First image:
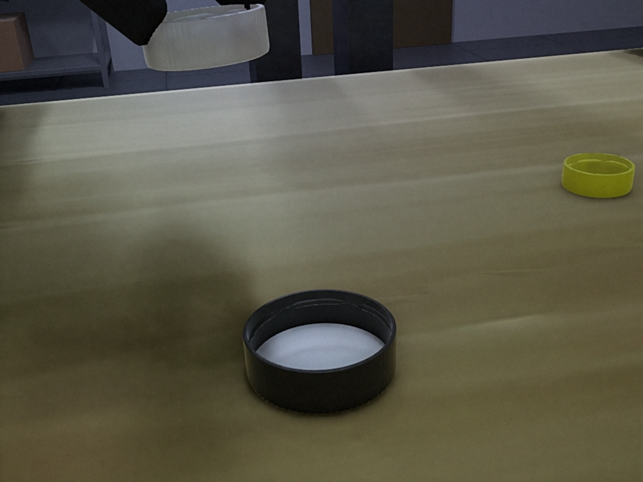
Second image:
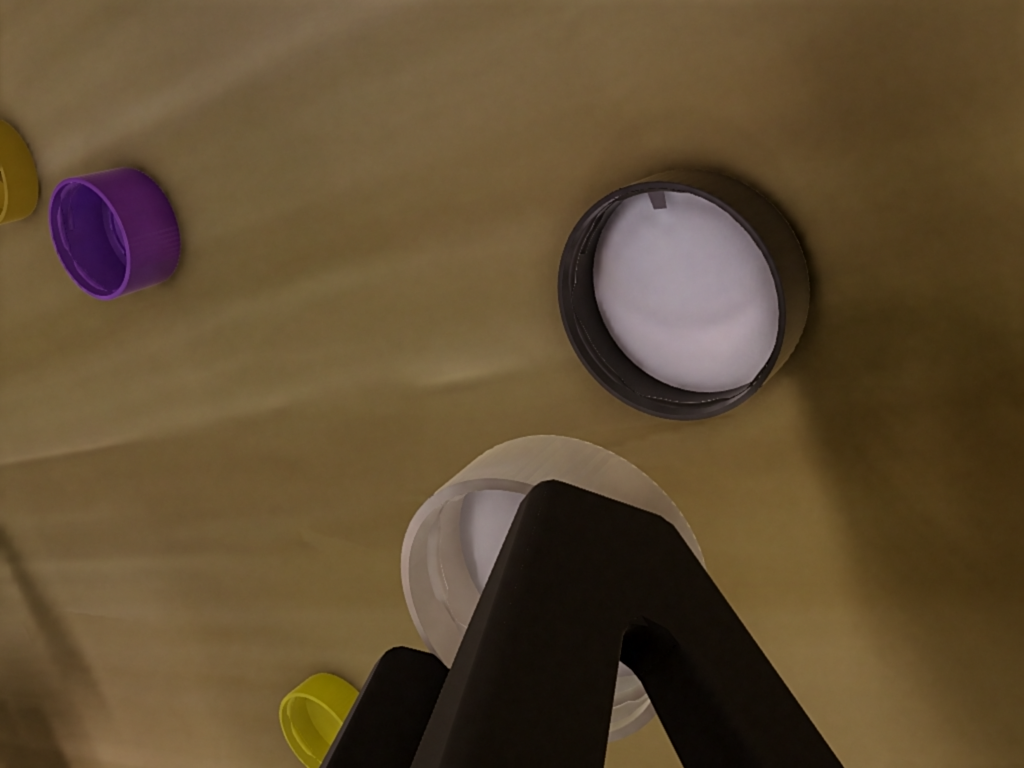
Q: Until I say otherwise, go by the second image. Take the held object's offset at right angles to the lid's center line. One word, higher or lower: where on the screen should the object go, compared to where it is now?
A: higher
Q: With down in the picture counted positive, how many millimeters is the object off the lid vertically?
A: 2.0 mm
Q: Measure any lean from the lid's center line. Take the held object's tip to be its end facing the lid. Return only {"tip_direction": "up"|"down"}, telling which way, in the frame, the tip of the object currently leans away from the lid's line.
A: {"tip_direction": "up"}
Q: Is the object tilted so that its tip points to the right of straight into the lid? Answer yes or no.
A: no
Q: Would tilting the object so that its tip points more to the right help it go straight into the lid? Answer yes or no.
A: yes
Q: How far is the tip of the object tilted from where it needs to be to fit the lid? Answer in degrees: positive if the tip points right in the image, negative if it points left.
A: -4°
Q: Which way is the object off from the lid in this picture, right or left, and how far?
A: Right, 24.4 mm
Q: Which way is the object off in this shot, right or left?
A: It's off to the right.
